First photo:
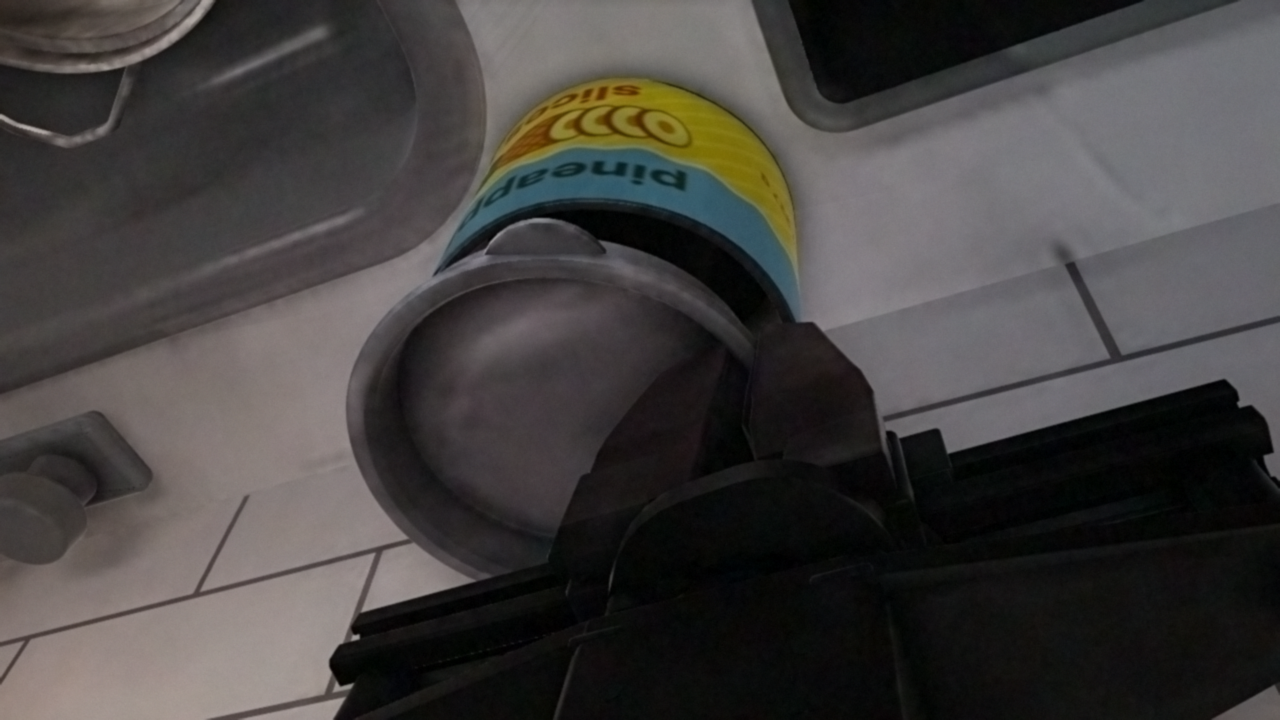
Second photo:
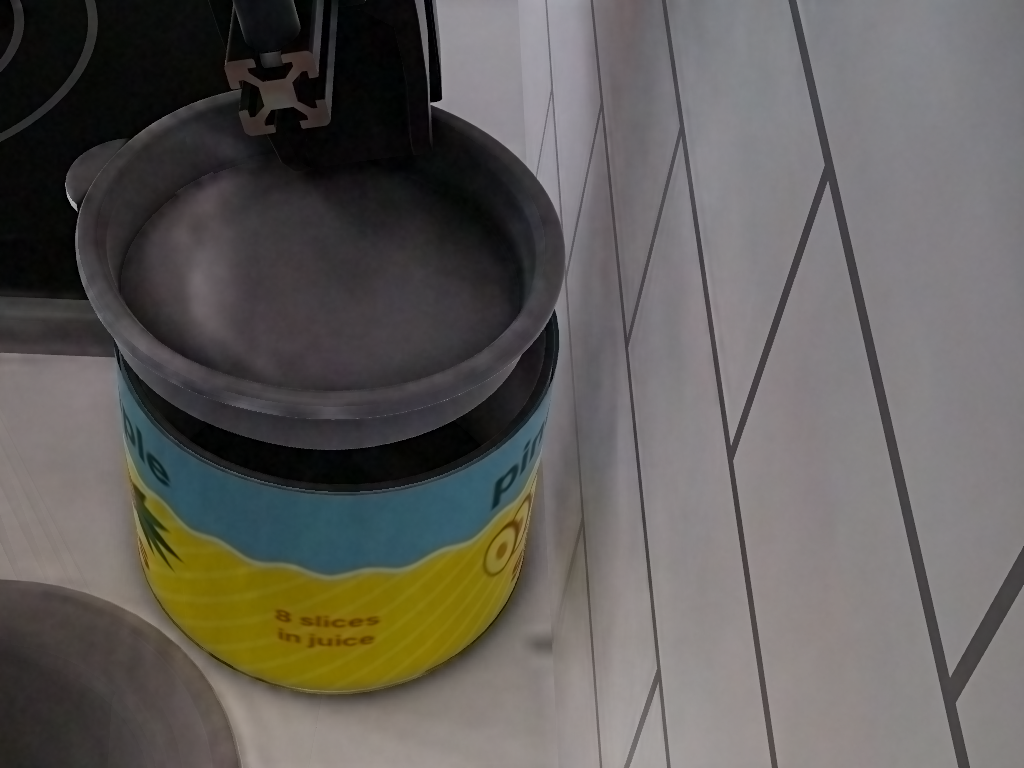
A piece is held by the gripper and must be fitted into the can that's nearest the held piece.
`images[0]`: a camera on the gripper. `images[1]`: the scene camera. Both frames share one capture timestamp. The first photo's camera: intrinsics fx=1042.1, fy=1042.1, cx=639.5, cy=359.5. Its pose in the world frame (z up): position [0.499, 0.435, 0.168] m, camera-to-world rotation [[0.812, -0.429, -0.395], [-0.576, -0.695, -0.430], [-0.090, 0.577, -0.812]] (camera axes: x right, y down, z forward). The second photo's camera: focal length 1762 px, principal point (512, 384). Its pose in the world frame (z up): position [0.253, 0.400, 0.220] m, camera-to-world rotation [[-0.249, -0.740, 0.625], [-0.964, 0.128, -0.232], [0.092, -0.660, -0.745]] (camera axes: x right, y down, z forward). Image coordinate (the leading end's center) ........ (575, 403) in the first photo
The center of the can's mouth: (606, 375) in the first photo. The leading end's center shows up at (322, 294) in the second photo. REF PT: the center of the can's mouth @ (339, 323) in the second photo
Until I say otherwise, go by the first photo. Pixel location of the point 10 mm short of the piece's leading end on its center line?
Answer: (568, 444)

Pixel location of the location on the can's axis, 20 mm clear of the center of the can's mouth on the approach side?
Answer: (590, 455)

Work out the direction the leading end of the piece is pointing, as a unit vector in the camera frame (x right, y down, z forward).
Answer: [0.06, -0.58, 0.81]

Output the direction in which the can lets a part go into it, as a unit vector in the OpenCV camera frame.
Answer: [0.09, -0.58, 0.81]

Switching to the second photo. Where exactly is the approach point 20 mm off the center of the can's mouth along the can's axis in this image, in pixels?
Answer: (341, 223)

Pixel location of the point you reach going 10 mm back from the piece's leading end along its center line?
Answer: (324, 241)

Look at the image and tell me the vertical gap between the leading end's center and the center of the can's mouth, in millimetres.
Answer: 9.1

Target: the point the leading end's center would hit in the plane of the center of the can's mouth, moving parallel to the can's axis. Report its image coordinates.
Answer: (321, 337)

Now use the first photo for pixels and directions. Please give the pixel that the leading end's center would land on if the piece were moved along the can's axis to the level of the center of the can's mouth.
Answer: (583, 369)

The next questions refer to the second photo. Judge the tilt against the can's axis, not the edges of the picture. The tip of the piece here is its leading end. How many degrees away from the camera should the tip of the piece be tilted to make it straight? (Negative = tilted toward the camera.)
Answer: 1.6°

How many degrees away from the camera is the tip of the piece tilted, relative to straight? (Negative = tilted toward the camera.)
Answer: -1.6°

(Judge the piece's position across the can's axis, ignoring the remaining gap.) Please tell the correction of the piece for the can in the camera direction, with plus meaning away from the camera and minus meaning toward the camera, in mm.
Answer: +2.9 mm

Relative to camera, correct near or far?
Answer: Far

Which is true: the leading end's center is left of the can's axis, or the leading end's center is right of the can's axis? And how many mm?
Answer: 2.5 mm left

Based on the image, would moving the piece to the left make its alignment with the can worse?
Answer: Yes
